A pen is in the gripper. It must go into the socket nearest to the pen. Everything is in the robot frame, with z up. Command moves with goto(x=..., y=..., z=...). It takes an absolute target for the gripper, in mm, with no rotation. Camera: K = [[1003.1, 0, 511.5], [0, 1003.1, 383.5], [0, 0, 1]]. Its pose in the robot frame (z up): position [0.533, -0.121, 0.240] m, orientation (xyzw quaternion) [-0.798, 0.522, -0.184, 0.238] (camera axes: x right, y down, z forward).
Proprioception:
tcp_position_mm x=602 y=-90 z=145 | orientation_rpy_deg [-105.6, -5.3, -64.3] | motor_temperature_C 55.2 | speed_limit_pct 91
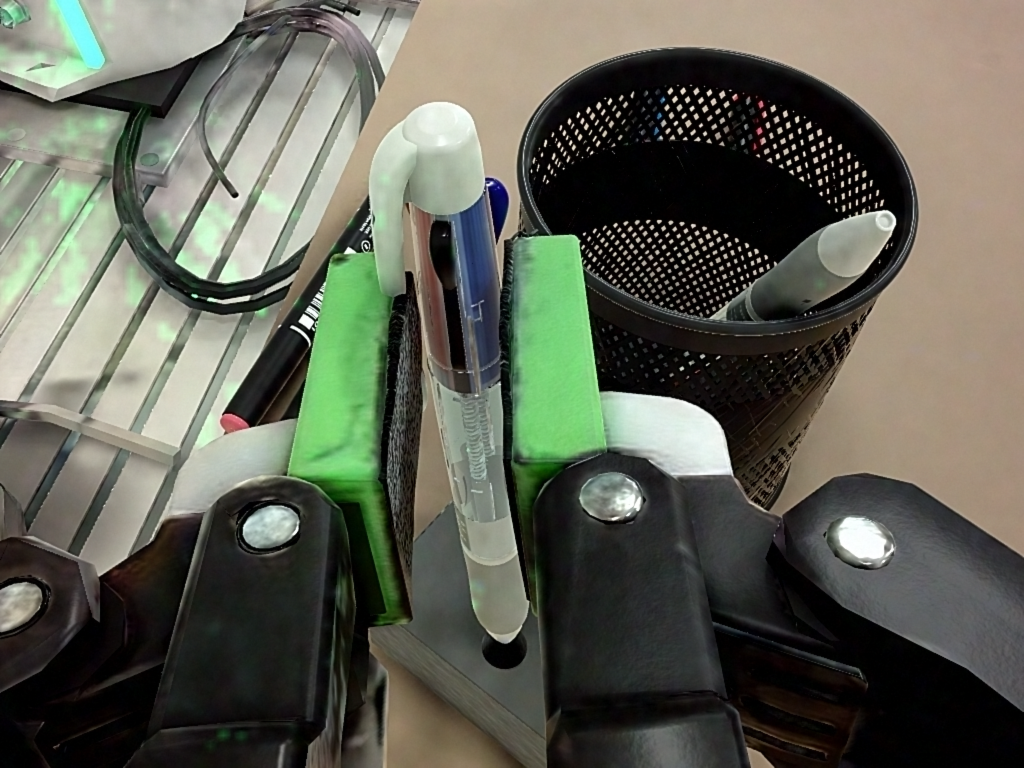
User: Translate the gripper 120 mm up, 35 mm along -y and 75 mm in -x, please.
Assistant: goto(x=527, y=-125, z=265)
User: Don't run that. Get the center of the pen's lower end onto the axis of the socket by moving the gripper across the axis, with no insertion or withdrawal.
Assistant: goto(x=602, y=-90, z=145)
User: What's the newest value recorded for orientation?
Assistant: [-105.6, -5.3, -64.3]
